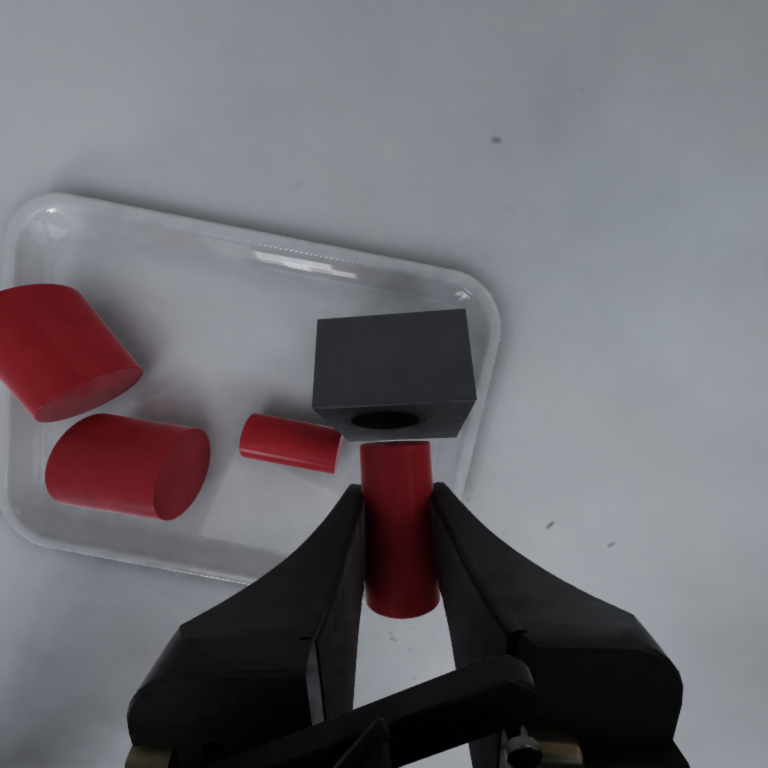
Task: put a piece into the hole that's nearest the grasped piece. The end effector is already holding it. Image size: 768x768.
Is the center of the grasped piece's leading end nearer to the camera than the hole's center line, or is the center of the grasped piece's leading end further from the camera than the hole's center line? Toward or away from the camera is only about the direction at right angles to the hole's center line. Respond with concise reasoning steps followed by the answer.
Leading end at (394, 443), hole at (385, 421)
Gap along the axis ≈ 8.4 mm
Pushed straight in, it lands at (394, 418)
Its miss has a component of 2.1 px nearer to the camera
Scale that way ≈ 0.7 px/mm
Offset = 2.1 / 0.7 = 3.0 mm
Answer: Nearer
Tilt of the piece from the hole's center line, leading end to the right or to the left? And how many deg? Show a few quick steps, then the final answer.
Leading end at (394, 443)
30 mm back along its center line: (399, 535)
If it were straight, that would be at (397, 540)
The difference has a component of 2.2 px to the right
At about 3.15 px/mm, that's 2.2 / 3.15 = 0.7 mm
Its rear end leans asin(0.7 / 30) = 1° that way, so its leading end points to the left
Answer: Left, 1°
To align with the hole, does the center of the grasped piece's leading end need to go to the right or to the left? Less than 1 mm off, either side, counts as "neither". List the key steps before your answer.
Leading end at (394, 443), hole at (385, 421)
Gap along the axis ≈ 8.4 mm
Pushed straight in, it lands at (394, 418)
Its miss has a component of 8.5 px to the right
Scale that way ≈ 2.83 px/mm
Offset = 8.5 / 2.83 = 3.0 mm
Answer: Left
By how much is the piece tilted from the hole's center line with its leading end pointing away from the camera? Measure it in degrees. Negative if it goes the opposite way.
-14
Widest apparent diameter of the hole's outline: 70 px
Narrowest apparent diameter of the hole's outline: 17 px
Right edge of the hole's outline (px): (420, 420)
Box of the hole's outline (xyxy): [350, 411, 420, 429]
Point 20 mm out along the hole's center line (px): (386, 479)
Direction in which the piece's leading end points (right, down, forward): [-0.05, -0.99, 0.12]
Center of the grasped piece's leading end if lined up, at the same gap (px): (386, 444)
